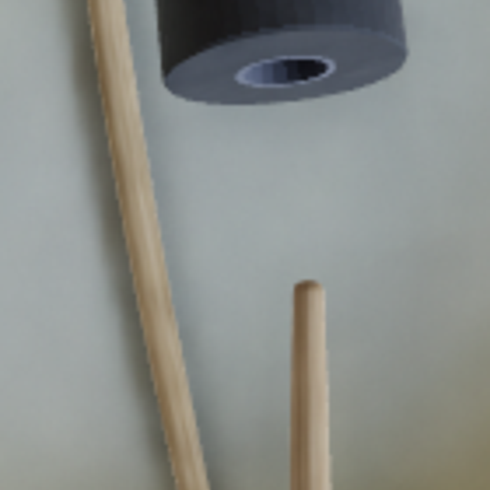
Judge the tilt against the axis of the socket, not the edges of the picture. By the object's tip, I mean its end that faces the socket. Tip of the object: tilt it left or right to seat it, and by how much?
Left by 6°
